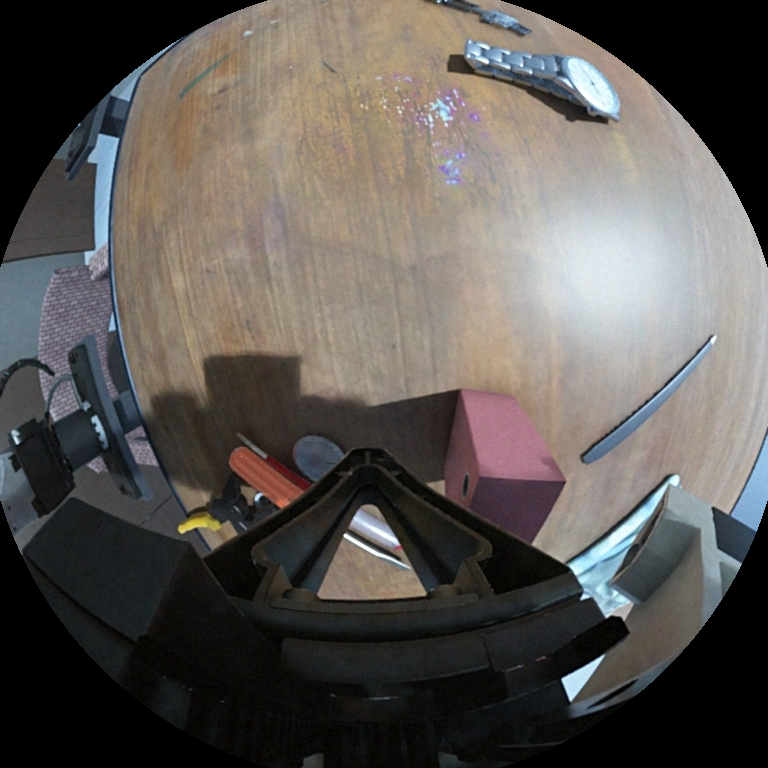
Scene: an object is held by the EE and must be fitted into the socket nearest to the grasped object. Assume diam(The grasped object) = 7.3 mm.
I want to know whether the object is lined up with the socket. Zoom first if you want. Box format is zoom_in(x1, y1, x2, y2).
zoom_in(290, 340, 490, 540)
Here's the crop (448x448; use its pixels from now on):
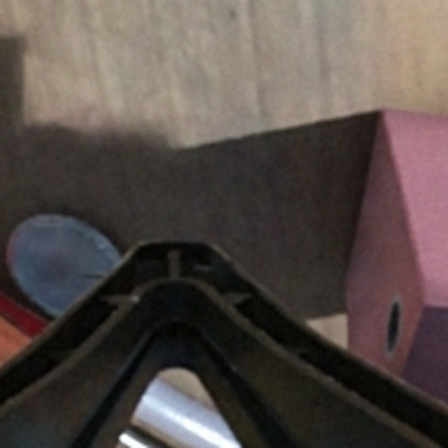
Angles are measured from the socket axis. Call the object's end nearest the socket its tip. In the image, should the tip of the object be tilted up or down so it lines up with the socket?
down
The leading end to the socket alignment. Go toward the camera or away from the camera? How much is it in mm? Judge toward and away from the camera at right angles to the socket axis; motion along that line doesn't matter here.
Toward, 0.5 mm
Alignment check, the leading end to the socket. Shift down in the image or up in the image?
Down
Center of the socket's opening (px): (393, 327)
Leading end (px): (219, 287)
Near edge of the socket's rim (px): (398, 327)
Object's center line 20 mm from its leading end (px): (97, 275)
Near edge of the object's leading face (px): (217, 286)
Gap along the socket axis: 28.2 mm
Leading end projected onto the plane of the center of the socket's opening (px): (394, 309)
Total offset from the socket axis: 2.9 mm
